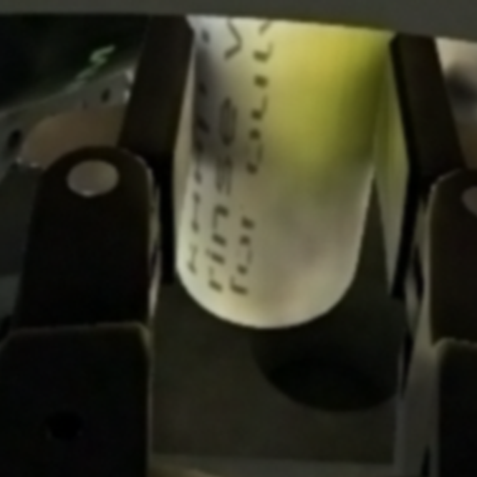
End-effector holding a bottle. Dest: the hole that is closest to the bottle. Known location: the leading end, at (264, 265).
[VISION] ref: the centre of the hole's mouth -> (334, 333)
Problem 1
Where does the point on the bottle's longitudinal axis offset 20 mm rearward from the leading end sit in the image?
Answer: (272, 179)
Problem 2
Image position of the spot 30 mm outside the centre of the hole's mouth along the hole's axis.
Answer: (350, 228)
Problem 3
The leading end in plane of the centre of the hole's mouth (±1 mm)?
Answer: No
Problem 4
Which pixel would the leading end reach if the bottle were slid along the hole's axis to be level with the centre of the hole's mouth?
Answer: (258, 340)
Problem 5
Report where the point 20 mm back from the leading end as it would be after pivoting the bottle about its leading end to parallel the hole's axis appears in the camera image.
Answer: (270, 185)
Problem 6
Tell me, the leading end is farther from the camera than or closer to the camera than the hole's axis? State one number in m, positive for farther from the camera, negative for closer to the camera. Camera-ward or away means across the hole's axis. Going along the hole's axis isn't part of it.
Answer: -0.004
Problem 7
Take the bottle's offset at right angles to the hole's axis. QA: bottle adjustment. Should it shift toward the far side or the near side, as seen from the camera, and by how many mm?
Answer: Far side, 4 mm
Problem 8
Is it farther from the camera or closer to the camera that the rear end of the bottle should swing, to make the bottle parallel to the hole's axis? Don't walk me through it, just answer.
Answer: Closer
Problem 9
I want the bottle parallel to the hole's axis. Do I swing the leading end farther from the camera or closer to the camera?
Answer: Farther
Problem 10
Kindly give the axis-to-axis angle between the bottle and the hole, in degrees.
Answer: 4
